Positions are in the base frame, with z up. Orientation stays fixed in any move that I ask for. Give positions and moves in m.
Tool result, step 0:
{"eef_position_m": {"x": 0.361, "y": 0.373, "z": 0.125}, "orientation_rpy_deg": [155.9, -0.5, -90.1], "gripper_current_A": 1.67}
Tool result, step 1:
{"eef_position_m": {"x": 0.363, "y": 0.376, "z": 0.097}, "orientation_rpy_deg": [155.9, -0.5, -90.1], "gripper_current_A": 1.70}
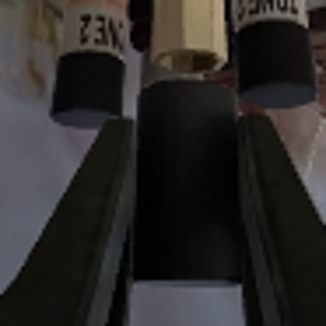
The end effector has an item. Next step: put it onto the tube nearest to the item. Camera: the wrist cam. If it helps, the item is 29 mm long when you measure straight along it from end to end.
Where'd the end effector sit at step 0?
{"x": 0.361, "y": 0.373, "z": 0.125}
